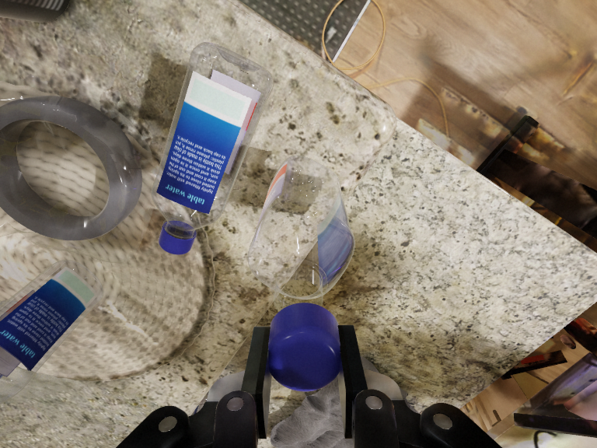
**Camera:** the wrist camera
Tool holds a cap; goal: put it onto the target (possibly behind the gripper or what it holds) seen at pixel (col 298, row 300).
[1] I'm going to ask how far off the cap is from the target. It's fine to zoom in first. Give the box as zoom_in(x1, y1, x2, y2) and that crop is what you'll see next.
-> zoom_in(220, 180, 410, 370)
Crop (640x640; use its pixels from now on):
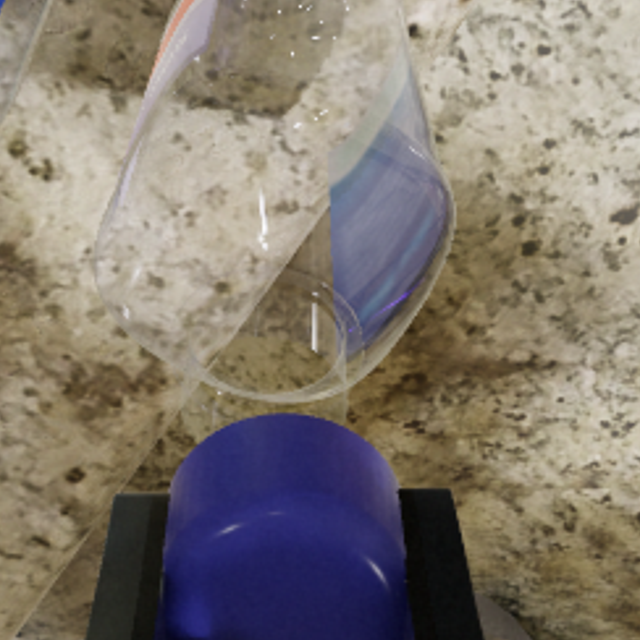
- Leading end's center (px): [284, 515]
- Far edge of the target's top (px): [261, 471]
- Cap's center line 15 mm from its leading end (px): [284, 593]
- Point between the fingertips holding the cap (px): [284, 549]
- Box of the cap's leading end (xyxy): [165, 411, 404, 613]
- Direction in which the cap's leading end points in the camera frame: [0.02, -0.31, 0.95]
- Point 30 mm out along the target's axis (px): [256, 554]
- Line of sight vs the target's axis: 38°
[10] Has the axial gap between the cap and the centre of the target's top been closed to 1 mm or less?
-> No
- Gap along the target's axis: 25.0 mm
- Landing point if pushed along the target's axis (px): [287, 396]
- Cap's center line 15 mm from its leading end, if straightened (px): [283, 606]
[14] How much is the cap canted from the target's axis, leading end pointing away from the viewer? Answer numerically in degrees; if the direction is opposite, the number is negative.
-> 8
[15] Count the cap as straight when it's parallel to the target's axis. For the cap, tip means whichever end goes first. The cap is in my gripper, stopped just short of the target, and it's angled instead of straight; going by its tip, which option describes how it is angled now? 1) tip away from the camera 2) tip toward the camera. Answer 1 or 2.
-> 1
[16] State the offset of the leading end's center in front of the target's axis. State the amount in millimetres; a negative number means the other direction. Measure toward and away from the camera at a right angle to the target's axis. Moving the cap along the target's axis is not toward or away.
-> 2.0
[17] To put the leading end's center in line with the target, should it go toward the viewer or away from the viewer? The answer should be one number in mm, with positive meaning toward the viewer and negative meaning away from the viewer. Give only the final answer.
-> -2.0
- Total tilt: 8°
